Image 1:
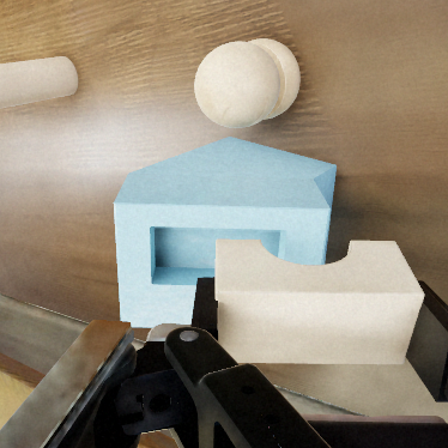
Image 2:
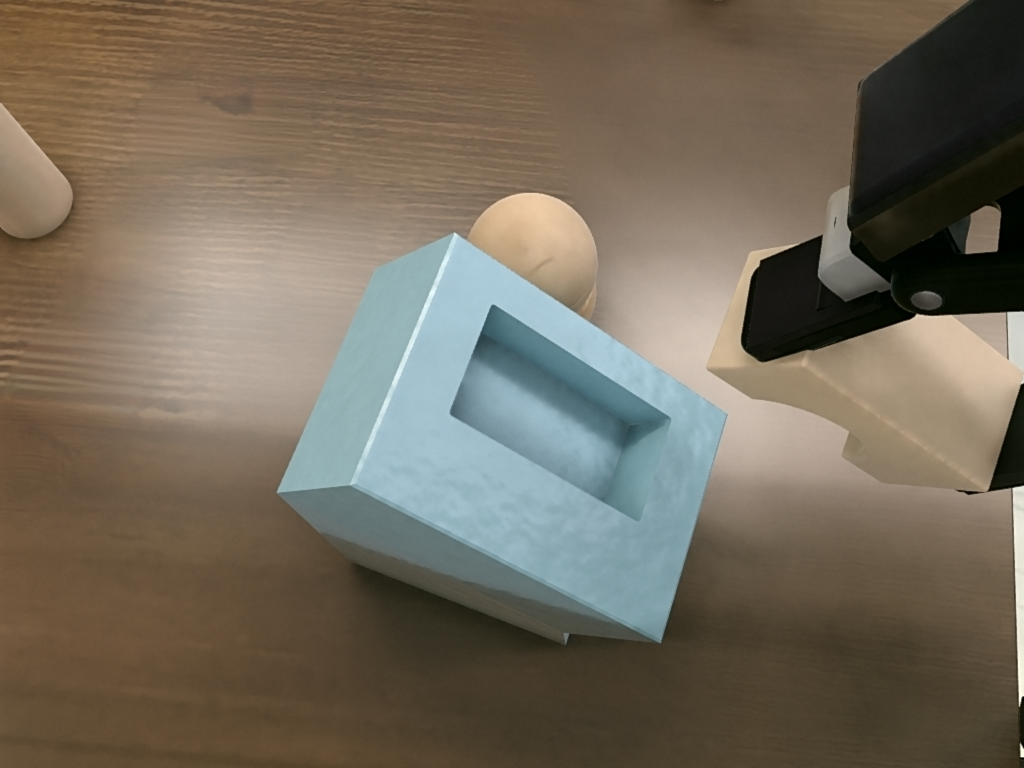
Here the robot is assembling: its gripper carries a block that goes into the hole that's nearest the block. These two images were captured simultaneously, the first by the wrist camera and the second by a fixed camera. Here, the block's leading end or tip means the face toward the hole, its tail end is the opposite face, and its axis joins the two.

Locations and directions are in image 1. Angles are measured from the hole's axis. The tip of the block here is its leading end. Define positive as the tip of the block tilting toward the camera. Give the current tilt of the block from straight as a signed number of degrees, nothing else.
7
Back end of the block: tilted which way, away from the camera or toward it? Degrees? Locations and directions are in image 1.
Away from the camera, 7°
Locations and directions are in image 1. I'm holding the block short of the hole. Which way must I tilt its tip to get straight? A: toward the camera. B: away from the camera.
B
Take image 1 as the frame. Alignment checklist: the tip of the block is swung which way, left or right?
right
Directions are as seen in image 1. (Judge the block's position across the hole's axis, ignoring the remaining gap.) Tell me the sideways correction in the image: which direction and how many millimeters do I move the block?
Left, 32.1 mm
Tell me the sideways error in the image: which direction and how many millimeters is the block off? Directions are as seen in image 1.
Right, 32.1 mm
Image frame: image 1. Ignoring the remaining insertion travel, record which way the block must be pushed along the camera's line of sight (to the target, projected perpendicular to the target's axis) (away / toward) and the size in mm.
Away, 14.3 mm
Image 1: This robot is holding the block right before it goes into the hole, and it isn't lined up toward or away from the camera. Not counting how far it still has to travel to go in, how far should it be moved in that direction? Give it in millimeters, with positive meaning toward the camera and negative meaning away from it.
-14.3 mm
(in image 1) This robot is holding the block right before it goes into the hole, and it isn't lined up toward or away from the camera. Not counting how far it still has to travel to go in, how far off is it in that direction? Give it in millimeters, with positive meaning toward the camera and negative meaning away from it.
+14.3 mm
